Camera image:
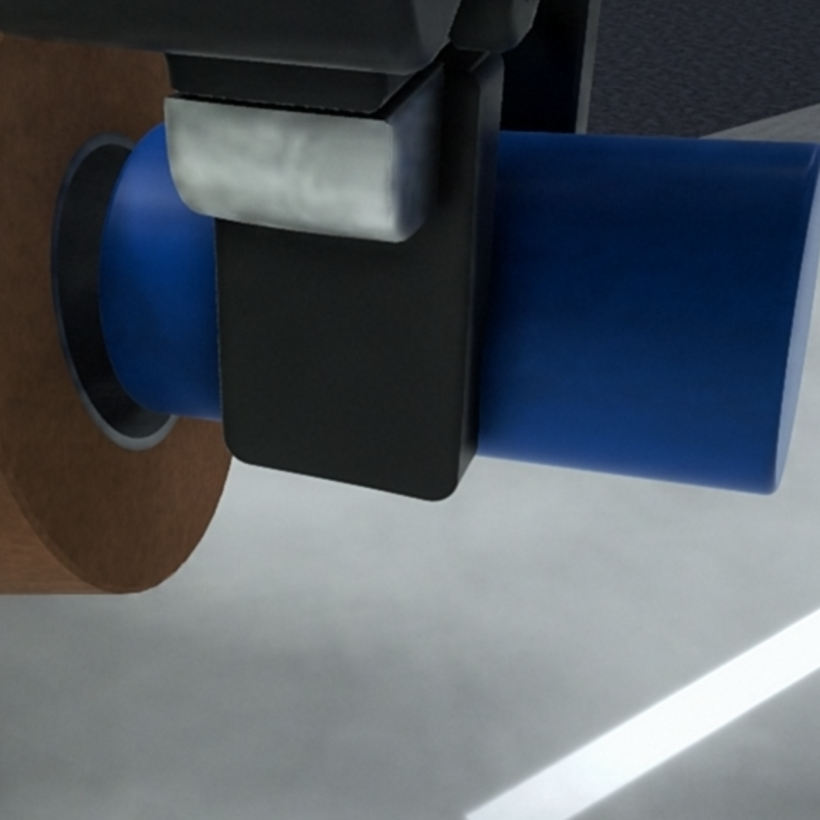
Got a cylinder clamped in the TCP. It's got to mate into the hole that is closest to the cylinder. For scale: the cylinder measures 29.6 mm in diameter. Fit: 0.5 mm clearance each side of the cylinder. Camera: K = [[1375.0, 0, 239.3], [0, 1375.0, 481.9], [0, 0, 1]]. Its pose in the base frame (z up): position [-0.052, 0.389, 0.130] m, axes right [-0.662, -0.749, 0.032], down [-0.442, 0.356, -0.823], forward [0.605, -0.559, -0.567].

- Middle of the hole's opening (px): (131, 292)
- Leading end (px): (170, 268)
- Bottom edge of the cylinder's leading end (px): (164, 410)
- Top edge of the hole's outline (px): (114, 143)
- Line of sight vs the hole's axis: 63°
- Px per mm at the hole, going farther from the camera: 4.3
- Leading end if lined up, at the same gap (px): (178, 288)
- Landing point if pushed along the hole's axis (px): (122, 273)
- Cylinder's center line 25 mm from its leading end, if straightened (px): (407, 243)
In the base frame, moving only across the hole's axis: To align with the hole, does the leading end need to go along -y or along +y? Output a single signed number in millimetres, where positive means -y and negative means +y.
0.8
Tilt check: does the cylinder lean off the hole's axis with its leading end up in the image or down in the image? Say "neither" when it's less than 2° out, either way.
Up
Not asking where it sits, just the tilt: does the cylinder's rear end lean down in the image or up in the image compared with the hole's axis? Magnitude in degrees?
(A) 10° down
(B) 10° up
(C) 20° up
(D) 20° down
A
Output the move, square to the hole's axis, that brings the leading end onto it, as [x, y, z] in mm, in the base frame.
[-0.3, -0.8, -2.4]
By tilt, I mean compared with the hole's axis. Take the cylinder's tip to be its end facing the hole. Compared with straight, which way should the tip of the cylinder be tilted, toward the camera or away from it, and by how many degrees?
Toward the camera, 3°
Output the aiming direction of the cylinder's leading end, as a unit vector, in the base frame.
[0.91, 0.40, -0.14]
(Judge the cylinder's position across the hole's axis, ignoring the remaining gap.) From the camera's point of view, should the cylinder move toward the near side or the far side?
Toward the far side.
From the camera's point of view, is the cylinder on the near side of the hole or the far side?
The near side.
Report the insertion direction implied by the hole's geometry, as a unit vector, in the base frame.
[0.83, 0.49, -0.28]
